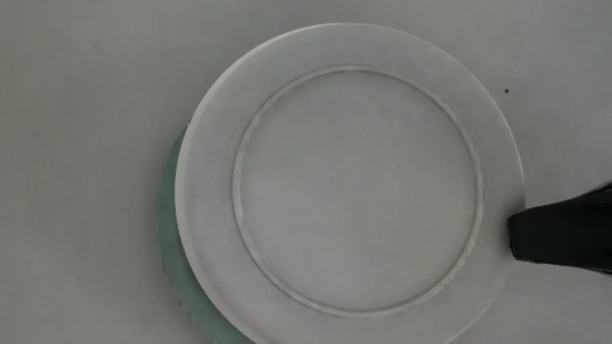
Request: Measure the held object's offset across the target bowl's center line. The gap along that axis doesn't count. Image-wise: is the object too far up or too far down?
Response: Too far up
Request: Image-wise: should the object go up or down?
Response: Down
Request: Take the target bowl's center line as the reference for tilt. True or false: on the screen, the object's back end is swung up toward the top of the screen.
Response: False
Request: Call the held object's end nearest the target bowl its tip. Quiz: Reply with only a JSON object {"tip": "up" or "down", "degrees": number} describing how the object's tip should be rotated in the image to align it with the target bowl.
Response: {"tip": "down", "degrees": 5}
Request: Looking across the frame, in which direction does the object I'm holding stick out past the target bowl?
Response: To the right.
